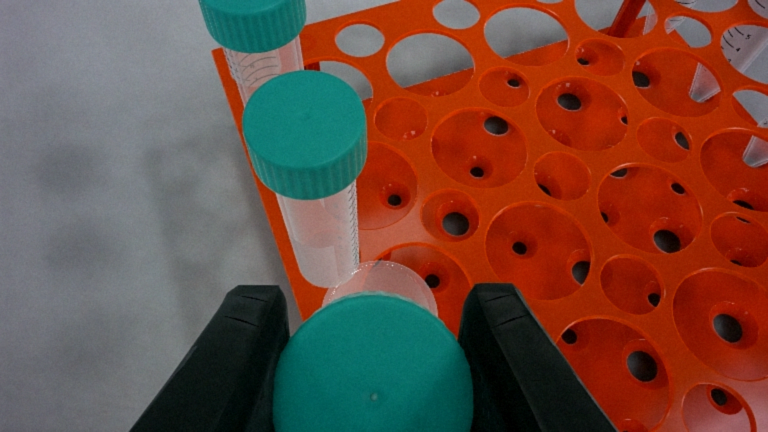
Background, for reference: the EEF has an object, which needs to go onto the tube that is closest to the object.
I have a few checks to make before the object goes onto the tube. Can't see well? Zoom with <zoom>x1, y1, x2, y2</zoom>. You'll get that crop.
<zoom>240, 112, 560, 432</zoom>
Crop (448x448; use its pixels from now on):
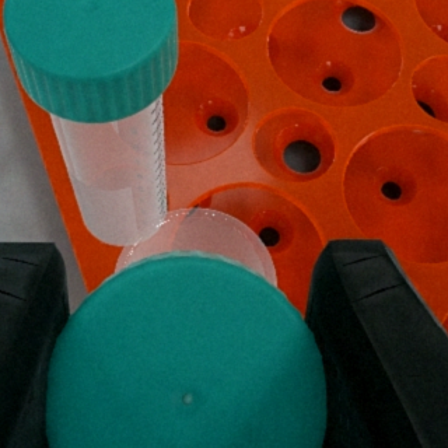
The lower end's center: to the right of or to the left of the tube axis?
left
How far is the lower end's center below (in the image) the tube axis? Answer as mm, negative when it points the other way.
11
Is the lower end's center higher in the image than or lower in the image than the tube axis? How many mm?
11 mm lower
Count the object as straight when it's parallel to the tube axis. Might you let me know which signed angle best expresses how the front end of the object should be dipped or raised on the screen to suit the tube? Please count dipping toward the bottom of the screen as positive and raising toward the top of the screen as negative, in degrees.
+20.7°
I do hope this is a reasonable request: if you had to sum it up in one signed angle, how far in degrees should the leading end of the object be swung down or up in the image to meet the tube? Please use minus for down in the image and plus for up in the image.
-20.7°
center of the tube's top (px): [195, 283]
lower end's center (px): [187, 376]
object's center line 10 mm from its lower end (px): [186, 400]
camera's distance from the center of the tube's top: 7.8 cm
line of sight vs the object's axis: 9.8°
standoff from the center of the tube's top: 8 mm
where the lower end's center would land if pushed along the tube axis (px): [186, 391]
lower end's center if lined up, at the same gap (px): [196, 258]
